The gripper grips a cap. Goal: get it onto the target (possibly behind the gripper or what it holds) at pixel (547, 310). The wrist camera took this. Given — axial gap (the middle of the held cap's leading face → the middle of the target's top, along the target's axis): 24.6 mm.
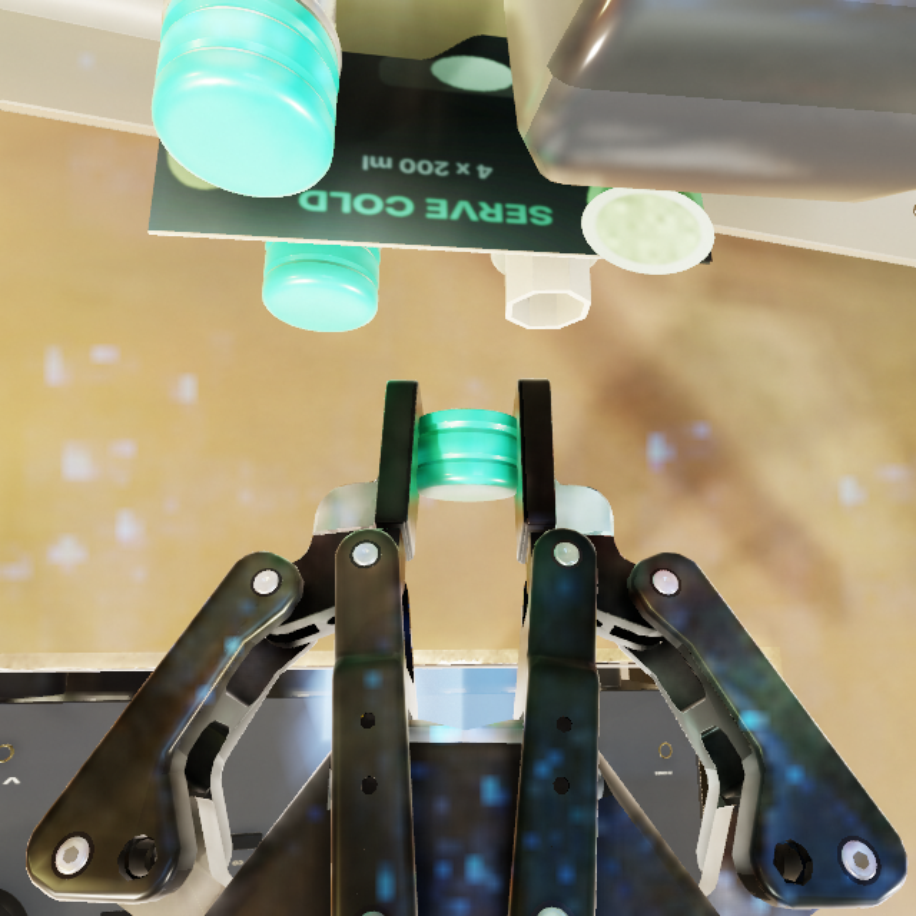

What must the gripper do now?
Move the cap 19 mm right and 9 mm to the near side. Then guide it straight on.

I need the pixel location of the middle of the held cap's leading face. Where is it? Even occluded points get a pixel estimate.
x=467, y=424

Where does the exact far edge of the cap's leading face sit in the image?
x=470, y=438

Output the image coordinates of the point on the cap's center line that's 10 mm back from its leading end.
x=467, y=465

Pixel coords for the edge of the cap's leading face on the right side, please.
x=521, y=423

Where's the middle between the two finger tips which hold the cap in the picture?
x=467, y=405

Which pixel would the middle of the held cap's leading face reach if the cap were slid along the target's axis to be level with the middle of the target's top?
x=467, y=329

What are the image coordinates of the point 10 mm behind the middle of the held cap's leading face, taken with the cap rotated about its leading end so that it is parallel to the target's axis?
x=467, y=465

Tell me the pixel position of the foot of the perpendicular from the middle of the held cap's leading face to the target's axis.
x=550, y=411
